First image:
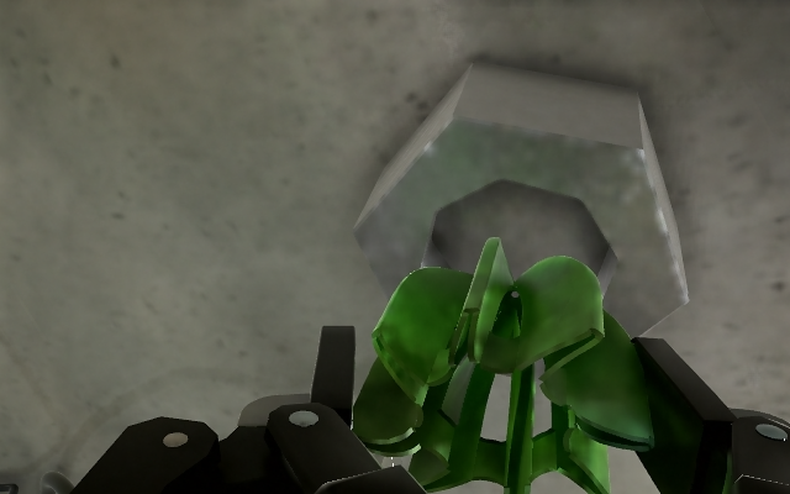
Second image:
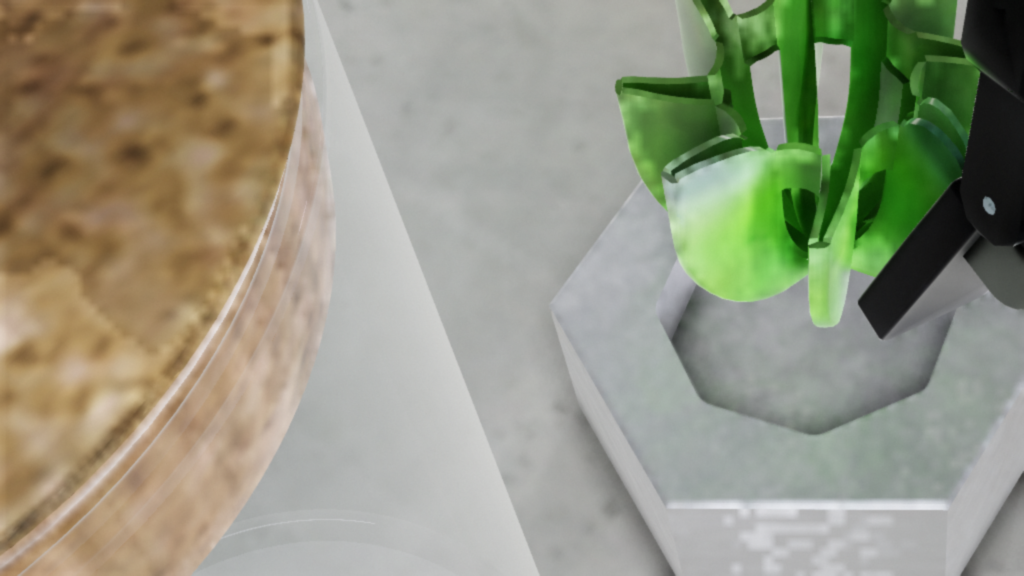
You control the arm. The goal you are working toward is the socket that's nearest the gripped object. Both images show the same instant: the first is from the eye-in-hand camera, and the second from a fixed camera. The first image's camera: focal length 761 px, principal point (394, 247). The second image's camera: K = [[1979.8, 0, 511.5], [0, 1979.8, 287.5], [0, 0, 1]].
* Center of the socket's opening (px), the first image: (515, 266)
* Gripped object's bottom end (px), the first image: (515, 294)
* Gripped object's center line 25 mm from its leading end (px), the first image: (504, 357)
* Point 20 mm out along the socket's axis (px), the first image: (508, 311)
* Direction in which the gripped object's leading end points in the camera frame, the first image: [0.23, -0.50, 0.84]
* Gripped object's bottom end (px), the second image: (818, 248)
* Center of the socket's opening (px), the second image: (807, 299)
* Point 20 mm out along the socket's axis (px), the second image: (801, 238)
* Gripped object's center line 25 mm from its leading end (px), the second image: (817, 159)
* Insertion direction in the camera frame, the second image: [0.17, 0.51, 0.84]
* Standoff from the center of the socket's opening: 15.8 mm
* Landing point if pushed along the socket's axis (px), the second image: (822, 297)
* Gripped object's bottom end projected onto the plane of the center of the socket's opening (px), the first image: (520, 259)

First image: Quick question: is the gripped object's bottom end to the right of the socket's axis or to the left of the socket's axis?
Right

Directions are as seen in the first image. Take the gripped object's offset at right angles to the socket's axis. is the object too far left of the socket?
no

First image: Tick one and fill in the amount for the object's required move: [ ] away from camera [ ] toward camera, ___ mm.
Away from camera, 2.4 mm

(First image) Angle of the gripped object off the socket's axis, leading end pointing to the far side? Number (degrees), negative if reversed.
2.4

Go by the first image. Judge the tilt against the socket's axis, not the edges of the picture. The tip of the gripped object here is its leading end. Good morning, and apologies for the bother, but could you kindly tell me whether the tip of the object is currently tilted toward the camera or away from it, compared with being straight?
Away

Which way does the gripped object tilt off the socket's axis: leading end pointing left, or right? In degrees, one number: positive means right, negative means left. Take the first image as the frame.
0.5
